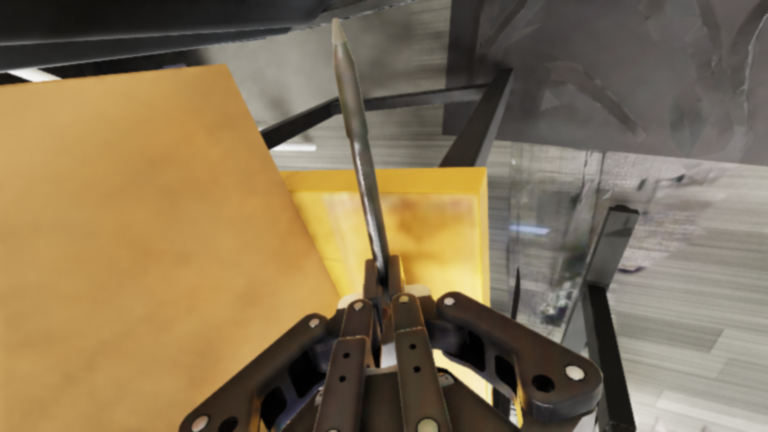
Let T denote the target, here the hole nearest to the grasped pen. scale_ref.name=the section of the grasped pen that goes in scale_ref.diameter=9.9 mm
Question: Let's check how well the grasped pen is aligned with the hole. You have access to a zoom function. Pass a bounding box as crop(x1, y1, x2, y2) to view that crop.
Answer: crop(350, 240, 450, 340)
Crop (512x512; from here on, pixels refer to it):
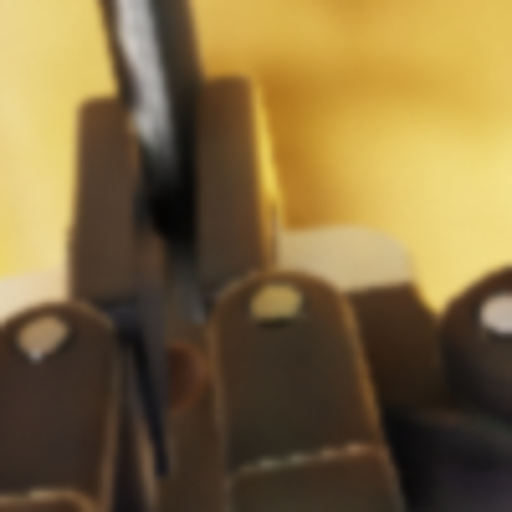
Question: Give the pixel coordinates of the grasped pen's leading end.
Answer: [205, 306]
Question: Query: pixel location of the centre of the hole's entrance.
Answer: [158, 382]
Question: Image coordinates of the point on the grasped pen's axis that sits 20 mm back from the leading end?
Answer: [175, 152]
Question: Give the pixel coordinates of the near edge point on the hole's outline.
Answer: [170, 412]
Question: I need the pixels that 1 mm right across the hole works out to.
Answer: 8.5
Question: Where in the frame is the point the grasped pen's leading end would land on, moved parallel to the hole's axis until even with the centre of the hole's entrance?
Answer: [234, 379]
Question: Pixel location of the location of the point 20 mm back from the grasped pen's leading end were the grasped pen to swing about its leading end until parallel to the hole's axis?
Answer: [149, 168]
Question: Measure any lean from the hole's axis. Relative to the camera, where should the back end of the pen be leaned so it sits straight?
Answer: Toward the camera
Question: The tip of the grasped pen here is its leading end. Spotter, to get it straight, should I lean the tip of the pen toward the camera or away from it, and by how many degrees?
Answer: Away from the camera, 4°
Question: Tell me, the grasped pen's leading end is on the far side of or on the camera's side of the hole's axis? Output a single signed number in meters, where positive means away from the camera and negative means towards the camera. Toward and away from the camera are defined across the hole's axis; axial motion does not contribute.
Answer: -0.0049
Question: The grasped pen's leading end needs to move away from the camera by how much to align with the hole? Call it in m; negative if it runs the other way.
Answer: 0.0049
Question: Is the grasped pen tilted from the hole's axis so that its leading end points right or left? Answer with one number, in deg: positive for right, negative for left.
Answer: -9
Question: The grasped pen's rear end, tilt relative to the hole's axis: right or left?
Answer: right
